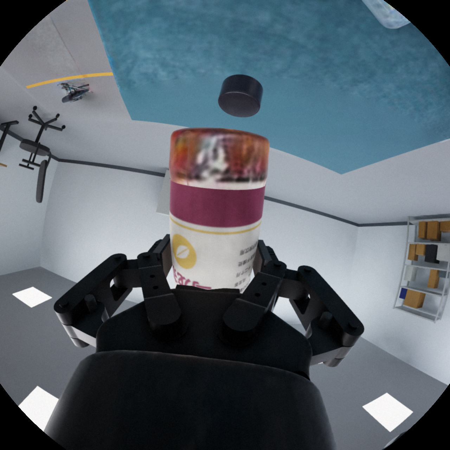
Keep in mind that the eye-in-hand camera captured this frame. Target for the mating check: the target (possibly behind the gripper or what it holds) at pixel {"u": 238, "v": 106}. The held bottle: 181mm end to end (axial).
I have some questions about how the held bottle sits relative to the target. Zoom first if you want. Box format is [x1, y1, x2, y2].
[110, 40, 360, 290]
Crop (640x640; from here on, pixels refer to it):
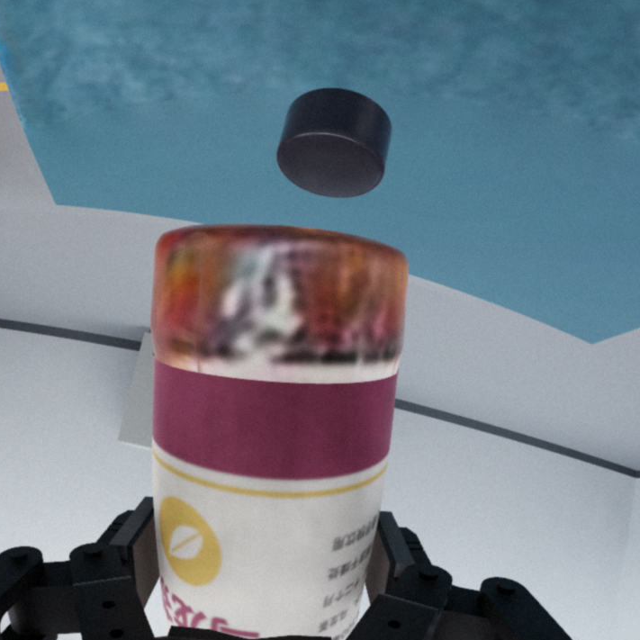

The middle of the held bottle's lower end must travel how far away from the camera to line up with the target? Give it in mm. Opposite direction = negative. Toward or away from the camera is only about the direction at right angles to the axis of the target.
1.6

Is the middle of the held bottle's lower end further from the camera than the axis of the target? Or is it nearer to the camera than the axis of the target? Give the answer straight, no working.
nearer

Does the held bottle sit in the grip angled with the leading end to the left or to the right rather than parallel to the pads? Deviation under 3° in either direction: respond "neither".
neither

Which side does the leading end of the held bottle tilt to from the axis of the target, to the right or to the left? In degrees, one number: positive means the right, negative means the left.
-9

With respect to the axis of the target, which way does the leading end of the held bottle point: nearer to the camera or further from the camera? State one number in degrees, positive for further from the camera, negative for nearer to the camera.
-26
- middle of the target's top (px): (328, 168)
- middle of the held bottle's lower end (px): (282, 233)
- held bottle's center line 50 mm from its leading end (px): (269, 421)
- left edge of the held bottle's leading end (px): (166, 230)
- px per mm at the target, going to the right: 3.6
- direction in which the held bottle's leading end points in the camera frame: [0.08, -0.91, -0.40]
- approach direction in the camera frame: [0.20, -0.98, 0.06]
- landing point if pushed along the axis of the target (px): (302, 159)
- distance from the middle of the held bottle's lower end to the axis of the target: 7.7 mm
